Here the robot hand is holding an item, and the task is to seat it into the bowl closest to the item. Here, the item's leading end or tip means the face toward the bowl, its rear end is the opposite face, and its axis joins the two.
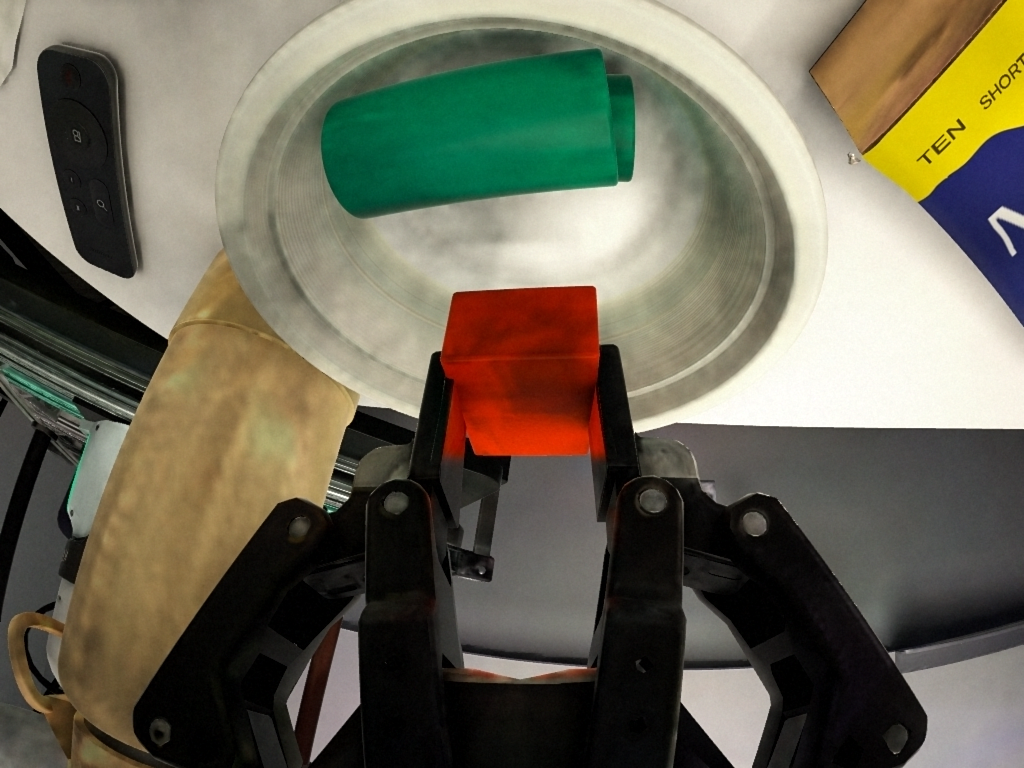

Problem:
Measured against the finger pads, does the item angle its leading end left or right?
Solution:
right
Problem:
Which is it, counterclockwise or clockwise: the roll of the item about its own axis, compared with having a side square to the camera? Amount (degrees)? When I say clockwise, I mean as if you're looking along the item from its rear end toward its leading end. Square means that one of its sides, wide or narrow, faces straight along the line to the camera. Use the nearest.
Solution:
counterclockwise, 5°
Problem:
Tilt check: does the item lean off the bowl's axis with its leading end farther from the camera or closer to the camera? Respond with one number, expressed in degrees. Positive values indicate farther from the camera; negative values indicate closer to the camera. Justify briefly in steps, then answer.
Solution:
If it were straight, the item would be seen about 54° from end-on
It's seen about 54° from end-on
Its rear end leans 54 - 54 = 0°
=> 0
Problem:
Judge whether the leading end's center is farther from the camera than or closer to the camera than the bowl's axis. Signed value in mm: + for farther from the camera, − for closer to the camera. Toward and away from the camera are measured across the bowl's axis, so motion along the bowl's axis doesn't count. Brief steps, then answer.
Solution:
Leading end at [529, 349], bowl at [504, 303]
Gap along the axis ≈ 3.4 mm
Pushed straight in, it lands at [530, 339]
Its miss has a component of 31.4 px farther from the camera
Scale that way ≈ 2.42 px/mm
Offset = 31.4 / 2.42 = 13.0 mm
=> 13.0
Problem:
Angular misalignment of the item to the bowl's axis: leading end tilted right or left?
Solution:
left
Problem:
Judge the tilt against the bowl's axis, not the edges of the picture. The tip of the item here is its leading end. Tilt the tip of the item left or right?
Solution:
Right
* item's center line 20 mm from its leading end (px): [525, 416]
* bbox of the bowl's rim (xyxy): [243, 18, 792, 431]
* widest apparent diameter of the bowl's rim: 555 px
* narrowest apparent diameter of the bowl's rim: 404 px
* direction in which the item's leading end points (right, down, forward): [0.06, -0.84, 0.53]
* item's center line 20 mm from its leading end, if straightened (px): [520, 416]
